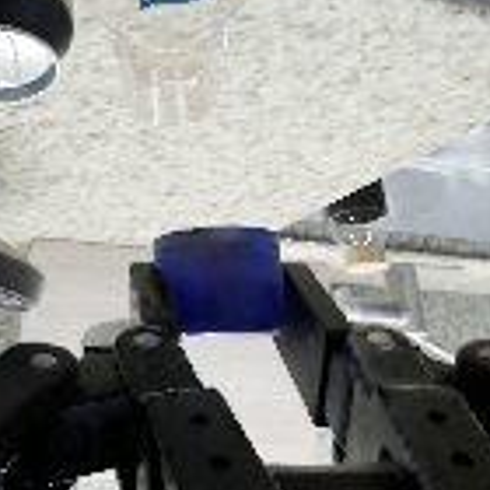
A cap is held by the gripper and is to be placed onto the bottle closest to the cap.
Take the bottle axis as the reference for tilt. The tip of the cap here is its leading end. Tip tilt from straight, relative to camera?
5.2° toward the camera.

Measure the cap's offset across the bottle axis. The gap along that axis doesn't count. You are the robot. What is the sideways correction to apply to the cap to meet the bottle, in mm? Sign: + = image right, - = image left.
-7.8 mm

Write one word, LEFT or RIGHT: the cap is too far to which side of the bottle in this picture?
RIGHT

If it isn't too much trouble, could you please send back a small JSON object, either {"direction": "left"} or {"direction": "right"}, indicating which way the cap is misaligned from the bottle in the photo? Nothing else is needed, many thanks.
{"direction": "right"}
